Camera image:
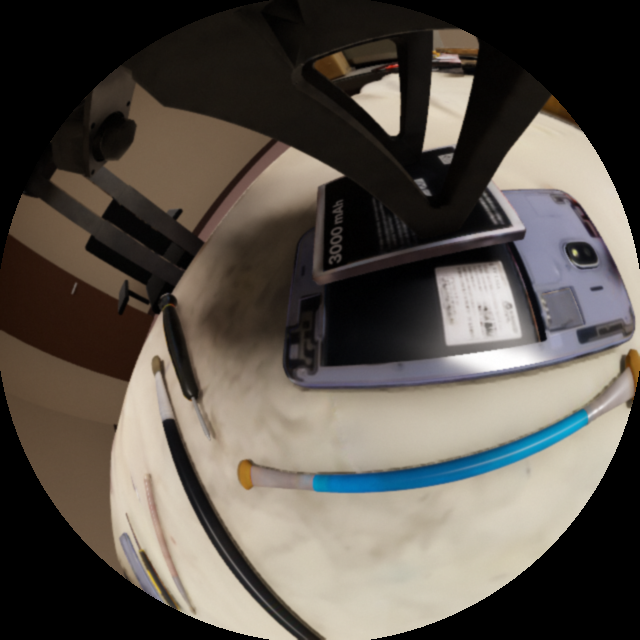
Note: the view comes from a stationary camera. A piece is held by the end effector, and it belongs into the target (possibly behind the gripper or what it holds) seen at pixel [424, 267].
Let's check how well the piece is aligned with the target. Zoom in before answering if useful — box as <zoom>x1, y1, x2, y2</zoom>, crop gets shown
<zoom>220, 100, 600, 480</zoom>
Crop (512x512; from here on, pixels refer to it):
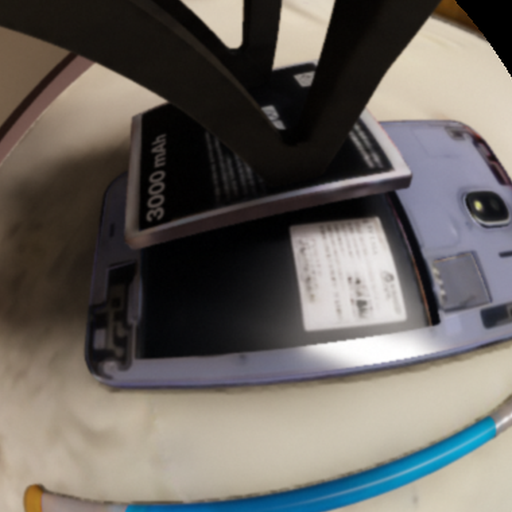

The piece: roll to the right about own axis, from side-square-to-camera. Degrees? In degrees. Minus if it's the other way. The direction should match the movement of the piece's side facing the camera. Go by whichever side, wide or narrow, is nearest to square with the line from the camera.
+1

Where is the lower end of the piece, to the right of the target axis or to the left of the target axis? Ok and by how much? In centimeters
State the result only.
0.34 cm left

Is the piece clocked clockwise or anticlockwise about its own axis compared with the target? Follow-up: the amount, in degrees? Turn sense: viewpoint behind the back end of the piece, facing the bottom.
2° anticlockwise

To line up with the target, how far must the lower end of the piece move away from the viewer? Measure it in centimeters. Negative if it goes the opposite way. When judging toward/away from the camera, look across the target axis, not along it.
-2.93

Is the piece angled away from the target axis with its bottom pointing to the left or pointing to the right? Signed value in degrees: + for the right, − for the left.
+4
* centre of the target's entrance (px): (274, 225)
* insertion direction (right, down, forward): [0.44, 0.36, 0.82]
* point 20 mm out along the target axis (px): (268, 174)
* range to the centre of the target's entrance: 8.4 cm
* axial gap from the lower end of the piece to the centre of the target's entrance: 0.70 cm
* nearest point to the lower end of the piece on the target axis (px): (273, 210)
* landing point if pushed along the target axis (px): (251, 154)
